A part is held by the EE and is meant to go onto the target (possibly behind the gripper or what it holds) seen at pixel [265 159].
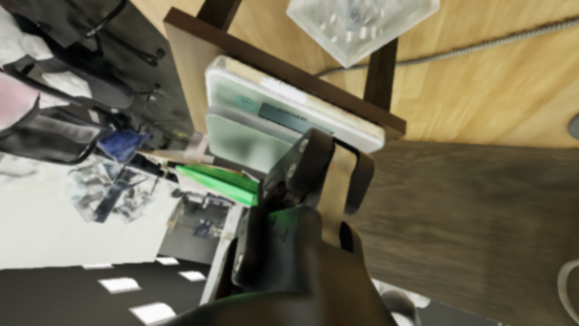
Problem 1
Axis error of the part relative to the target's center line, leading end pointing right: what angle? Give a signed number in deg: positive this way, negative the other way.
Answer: 6
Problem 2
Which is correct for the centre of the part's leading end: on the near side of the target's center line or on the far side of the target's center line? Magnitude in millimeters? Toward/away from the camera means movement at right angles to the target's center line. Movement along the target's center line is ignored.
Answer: Can't tell exactly from this view: probably between 21.0 mm to the near side and 2.0 mm to the near side. I'd look again from closer, or from another side.
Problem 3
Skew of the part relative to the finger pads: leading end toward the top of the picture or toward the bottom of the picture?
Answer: up
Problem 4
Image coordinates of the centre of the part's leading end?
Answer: (254, 189)
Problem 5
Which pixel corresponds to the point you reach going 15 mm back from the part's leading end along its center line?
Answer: (249, 201)
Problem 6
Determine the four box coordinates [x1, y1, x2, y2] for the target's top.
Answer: [203, 110, 350, 184]
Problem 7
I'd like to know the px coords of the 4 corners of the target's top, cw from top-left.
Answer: (203, 110), (350, 168), (296, 184), (209, 153)
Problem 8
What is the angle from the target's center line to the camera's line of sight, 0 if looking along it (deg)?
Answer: 73°
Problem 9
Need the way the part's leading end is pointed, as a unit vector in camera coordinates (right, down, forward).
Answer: [0.37, -0.88, 0.31]
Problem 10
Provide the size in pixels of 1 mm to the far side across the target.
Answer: 0.2
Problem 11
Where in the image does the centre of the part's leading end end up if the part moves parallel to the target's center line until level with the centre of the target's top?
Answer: (265, 157)
